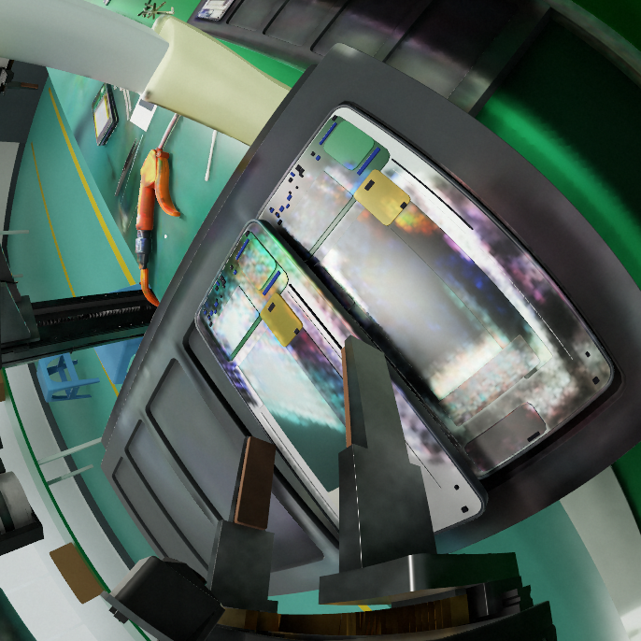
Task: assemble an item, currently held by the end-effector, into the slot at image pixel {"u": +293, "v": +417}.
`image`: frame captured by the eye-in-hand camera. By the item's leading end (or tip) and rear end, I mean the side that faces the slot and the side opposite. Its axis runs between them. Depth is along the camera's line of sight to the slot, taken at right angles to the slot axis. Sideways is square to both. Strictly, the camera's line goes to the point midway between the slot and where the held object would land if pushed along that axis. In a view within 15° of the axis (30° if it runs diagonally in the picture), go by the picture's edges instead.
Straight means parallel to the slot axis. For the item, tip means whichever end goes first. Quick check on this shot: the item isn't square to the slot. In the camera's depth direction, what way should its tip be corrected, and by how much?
Away from the camera, 4°

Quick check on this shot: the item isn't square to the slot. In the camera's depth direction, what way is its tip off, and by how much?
Toward the camera, 4°

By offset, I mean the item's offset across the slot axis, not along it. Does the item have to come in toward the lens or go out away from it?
out

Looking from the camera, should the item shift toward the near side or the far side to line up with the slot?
Far side

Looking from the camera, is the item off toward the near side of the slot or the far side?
Near side

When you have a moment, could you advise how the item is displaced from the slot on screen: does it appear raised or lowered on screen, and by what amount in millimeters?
Raised, 1.6 mm

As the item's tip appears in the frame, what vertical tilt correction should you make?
Tip tilted up

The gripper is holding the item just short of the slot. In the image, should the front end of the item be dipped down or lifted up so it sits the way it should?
up

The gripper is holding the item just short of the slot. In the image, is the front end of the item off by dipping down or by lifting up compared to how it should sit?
down
